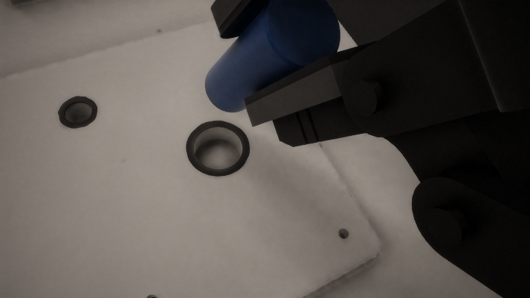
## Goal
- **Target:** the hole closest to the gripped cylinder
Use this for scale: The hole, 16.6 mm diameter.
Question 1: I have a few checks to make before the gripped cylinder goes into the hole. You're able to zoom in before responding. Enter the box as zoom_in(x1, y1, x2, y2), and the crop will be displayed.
zoom_in(120, 0, 410, 290)
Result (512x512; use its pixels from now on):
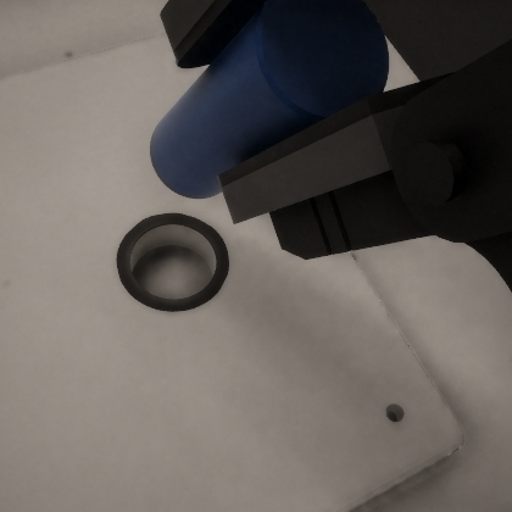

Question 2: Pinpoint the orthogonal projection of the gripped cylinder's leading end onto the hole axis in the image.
[177, 193]

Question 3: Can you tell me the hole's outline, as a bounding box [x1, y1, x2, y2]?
[129, 223, 216, 299]

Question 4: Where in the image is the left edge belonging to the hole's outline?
[129, 257]

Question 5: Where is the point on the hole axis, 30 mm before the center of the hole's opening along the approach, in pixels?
[178, 170]

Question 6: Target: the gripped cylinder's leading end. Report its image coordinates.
[195, 153]

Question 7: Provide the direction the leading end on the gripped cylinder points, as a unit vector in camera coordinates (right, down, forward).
[-0.36, 0.08, 0.93]

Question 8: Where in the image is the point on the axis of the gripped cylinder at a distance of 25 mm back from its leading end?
[245, 113]

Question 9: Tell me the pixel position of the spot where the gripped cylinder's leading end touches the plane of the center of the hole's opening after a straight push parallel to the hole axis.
[188, 223]

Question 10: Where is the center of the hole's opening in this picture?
[173, 260]

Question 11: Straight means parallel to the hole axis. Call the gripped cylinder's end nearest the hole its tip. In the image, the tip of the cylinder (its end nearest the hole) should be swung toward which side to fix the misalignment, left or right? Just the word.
right

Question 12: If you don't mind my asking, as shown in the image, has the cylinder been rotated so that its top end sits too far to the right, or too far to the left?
Its top end sits 15° too far to the right.

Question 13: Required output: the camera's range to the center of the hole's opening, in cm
14.0 cm

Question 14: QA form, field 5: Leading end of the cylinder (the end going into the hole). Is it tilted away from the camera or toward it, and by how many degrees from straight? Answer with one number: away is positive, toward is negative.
22°

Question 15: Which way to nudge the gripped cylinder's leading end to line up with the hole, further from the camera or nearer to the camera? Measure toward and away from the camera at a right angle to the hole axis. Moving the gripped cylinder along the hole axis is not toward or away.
Nearer

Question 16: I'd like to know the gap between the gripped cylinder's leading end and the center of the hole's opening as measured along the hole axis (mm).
23.3

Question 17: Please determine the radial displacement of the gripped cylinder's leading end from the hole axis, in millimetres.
8.9
